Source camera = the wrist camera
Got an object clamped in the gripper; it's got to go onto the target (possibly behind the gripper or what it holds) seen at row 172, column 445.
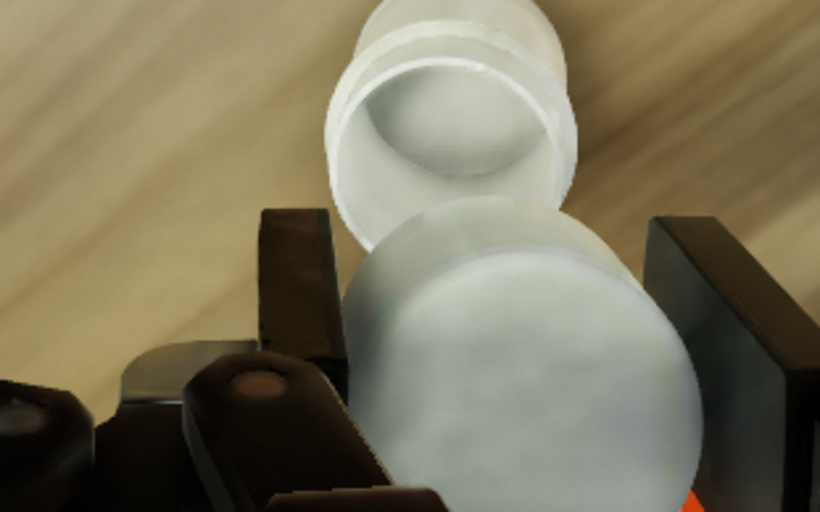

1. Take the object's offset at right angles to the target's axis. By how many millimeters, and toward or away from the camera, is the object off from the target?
6.0 mm away from the camera.
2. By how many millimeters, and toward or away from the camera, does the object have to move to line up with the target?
6.0 mm toward the camera.
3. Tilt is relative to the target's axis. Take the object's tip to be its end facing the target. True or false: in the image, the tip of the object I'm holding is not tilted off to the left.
False
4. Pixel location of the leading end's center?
[490, 352]
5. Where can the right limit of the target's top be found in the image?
[566, 183]
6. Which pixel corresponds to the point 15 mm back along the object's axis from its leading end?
[519, 409]
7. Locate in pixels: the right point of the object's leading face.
[649, 360]
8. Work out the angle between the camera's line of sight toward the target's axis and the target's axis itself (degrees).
19
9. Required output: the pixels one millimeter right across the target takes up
8.0
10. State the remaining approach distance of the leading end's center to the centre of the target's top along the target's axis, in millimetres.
37.4 mm
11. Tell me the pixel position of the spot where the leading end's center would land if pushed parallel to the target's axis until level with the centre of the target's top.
[492, 222]
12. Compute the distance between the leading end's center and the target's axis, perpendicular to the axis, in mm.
8.6
